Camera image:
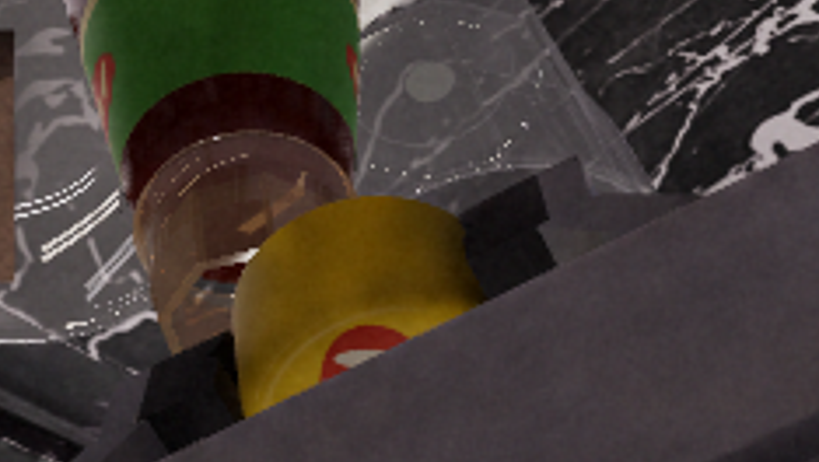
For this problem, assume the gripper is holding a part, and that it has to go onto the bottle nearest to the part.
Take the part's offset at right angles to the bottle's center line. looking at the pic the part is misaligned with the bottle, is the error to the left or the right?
to the right
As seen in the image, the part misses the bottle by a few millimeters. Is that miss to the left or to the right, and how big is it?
To the right, 13 mm
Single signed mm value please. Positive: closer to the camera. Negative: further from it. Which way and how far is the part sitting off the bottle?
10
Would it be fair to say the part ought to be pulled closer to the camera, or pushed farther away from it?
pushed
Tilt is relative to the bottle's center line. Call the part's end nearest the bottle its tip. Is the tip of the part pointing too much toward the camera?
No
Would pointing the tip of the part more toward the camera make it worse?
No
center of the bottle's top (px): (260, 321)
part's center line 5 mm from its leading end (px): (372, 332)
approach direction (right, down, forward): [-0.13, -0.64, 0.76]
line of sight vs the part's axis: 40 deg
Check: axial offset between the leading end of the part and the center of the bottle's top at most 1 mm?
no
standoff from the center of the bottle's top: 11 mm
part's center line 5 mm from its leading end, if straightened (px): (373, 334)
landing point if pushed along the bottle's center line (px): (353, 242)
